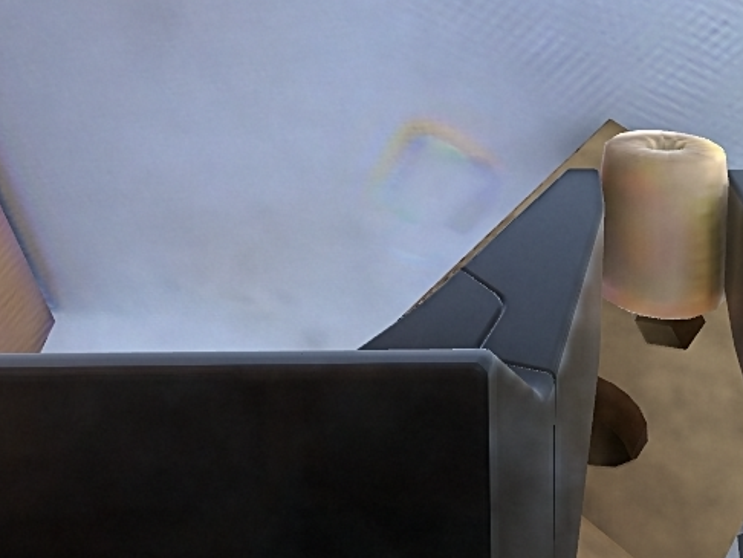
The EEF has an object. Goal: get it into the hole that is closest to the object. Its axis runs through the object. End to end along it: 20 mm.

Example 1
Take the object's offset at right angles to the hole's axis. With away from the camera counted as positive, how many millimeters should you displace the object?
-1.0 mm
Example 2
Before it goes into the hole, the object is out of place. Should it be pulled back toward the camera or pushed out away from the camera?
Pulled back
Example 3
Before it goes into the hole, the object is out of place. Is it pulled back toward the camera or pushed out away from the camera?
Pushed out
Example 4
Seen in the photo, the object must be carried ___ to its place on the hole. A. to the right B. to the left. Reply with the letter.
B
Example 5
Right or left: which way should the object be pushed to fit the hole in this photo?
It should be pushed to the left.
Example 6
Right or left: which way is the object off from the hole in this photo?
It's off to the right.
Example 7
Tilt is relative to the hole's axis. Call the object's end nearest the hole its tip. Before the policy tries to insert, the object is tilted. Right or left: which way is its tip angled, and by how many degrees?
Right, 16 degrees
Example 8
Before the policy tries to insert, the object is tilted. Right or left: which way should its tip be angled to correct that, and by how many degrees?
Left, 16 degrees
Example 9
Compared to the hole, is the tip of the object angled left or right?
Right.
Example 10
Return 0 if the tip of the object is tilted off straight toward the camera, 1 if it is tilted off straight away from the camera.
0
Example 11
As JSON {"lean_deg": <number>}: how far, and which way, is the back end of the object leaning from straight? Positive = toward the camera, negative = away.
{"lean_deg": -22}
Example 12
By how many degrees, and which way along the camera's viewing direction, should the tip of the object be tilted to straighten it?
22° away from the camera
